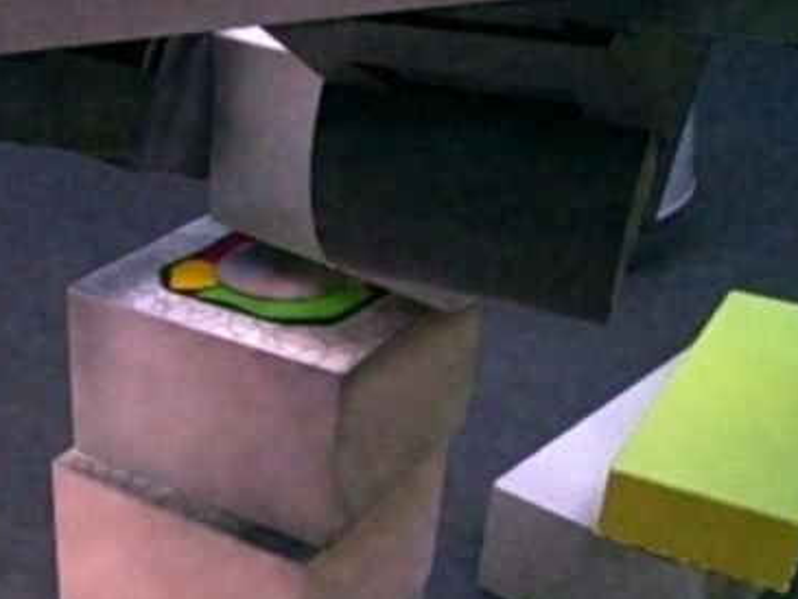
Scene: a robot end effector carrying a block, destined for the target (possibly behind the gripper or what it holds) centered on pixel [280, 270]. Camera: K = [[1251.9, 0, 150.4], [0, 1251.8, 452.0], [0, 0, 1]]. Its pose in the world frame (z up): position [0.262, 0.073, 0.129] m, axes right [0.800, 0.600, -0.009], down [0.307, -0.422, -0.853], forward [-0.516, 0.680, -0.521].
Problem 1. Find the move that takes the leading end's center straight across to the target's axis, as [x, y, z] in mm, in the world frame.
[-11.1, -14.3, 0.0]
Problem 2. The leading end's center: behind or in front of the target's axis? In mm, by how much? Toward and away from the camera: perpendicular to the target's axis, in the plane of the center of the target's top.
Behind, 8 mm
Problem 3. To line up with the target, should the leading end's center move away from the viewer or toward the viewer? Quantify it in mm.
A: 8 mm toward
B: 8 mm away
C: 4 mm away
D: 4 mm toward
A
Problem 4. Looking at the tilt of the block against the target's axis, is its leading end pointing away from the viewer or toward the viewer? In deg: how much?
Away, 1°
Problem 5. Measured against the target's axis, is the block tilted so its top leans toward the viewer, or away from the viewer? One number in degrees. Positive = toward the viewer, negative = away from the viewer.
1
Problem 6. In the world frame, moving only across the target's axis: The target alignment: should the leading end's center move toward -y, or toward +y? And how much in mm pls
-y, 14 mm
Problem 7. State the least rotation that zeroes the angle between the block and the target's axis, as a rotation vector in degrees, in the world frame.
[-1, 0, 0]
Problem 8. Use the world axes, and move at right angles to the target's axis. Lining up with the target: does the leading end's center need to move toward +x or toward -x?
-x
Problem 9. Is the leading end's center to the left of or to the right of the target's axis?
Right
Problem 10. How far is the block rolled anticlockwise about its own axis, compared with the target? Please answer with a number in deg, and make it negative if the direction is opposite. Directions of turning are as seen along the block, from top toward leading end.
-11
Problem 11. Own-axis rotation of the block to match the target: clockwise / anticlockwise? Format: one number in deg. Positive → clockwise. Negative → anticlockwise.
-11
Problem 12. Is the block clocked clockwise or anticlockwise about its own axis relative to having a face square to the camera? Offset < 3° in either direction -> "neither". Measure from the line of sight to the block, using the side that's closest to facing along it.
Clockwise
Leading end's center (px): x=421, y=225
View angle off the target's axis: 67°
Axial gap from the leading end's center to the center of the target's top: 4 mm
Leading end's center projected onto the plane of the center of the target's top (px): x=418, y=253
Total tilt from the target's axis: 1°
